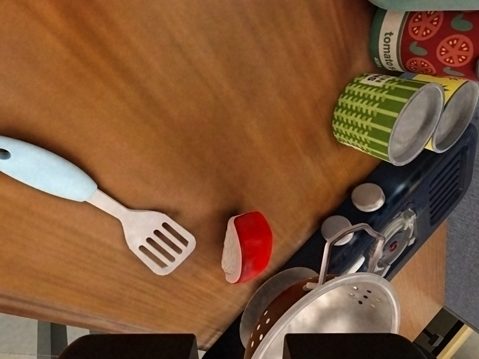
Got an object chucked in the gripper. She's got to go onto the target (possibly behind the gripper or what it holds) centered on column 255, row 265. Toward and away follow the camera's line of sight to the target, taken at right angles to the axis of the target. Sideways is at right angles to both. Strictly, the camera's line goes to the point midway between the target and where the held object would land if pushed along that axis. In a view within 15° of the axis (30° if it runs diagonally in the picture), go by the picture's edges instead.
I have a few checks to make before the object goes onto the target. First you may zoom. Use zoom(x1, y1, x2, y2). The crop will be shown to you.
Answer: zoom(190, 169, 380, 359)
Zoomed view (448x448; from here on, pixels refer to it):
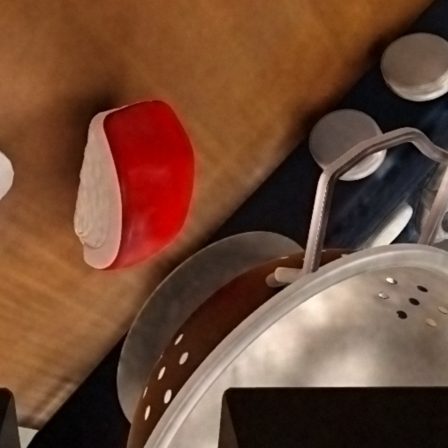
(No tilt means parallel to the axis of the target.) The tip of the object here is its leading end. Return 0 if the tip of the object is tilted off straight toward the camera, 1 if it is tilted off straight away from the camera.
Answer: 1
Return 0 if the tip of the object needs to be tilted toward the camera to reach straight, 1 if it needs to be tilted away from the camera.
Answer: 0
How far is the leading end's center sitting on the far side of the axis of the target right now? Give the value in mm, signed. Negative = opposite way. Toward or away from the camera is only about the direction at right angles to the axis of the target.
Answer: -3
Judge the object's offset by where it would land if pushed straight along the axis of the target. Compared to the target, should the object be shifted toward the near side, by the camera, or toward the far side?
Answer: Toward the far side, 3 mm.
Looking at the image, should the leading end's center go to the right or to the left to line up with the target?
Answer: right
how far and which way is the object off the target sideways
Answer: 5 mm left
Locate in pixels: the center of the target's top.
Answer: [155, 227]
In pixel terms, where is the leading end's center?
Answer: [223, 337]
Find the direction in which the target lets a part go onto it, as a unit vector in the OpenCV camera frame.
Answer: [-0.52, -0.43, 0.74]
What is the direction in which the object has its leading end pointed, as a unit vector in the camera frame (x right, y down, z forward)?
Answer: [-0.43, -0.26, 0.86]
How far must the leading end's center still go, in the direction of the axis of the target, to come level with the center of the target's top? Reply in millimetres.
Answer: 39 mm
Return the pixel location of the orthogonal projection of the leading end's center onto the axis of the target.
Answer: [240, 327]
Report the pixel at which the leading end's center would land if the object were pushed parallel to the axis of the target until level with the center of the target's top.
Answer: [139, 234]
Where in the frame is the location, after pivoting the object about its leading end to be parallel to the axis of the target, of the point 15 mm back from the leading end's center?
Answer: [263, 387]
